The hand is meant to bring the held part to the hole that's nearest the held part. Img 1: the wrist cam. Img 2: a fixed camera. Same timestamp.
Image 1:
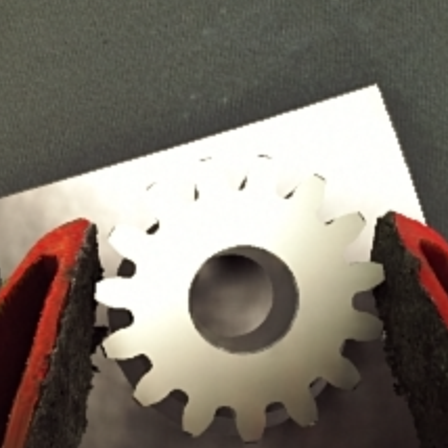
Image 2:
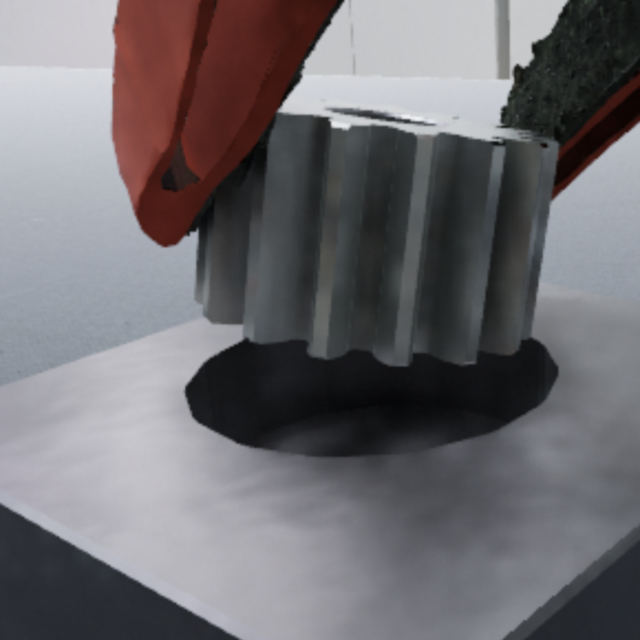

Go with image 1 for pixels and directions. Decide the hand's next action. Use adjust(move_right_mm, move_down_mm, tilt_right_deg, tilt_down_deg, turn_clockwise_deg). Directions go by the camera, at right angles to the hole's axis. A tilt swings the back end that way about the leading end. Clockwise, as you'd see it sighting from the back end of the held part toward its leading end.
adjust(-2.0, 4.5, -11, -1, 0)
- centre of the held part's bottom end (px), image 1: [231, 295]
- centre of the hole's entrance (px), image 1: [224, 318]
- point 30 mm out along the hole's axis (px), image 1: [198, 328]
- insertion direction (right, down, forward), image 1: [0.17, 0.32, 0.93]
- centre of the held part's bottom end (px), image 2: [366, 315]
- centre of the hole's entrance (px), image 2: [374, 372]
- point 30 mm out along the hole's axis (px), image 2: [357, 132]
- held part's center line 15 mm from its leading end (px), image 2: [378, 199]
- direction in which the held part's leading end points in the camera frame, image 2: [-0.14, 0.95, 0.27]
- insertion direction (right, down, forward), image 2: [0.02, 0.93, 0.37]
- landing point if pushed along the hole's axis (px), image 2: [369, 358]
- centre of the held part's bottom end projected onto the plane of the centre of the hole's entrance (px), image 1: [234, 294]
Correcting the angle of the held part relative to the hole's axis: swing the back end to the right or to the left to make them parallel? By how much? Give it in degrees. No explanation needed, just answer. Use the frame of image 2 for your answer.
9.7° left
